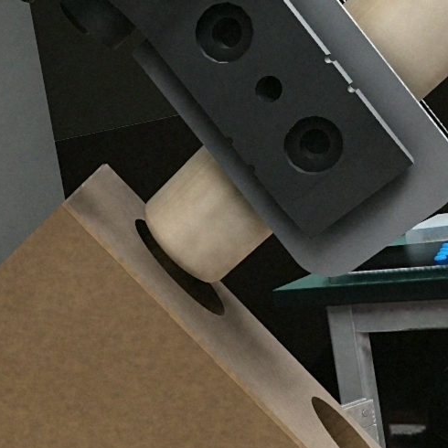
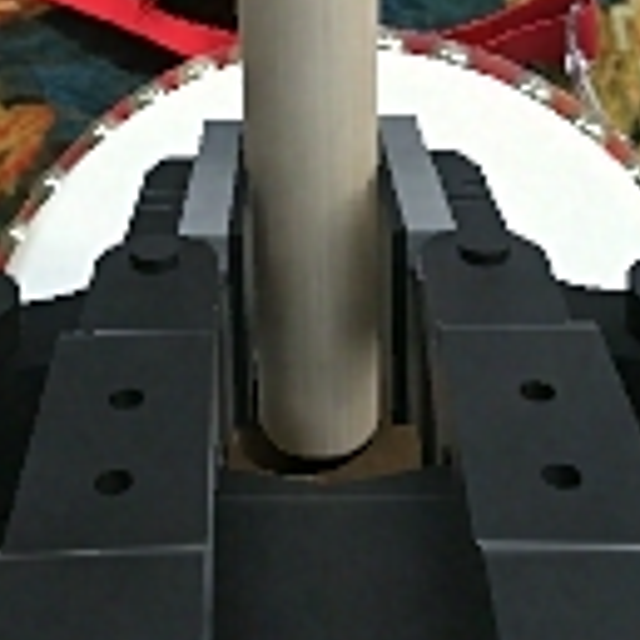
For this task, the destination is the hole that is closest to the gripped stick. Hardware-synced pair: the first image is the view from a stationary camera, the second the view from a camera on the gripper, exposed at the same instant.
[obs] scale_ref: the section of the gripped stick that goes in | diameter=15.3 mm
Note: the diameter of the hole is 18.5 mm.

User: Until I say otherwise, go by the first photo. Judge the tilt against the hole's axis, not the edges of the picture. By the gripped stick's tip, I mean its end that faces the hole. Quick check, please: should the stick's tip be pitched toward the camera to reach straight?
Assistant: Yes
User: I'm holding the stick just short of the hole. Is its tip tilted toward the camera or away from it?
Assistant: Away from the camera.
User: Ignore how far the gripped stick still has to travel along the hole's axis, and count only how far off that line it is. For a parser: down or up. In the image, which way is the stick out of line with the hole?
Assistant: up
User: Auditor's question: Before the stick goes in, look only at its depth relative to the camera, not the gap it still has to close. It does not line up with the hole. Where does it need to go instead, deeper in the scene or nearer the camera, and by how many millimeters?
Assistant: Deeper in the scene, 2 mm
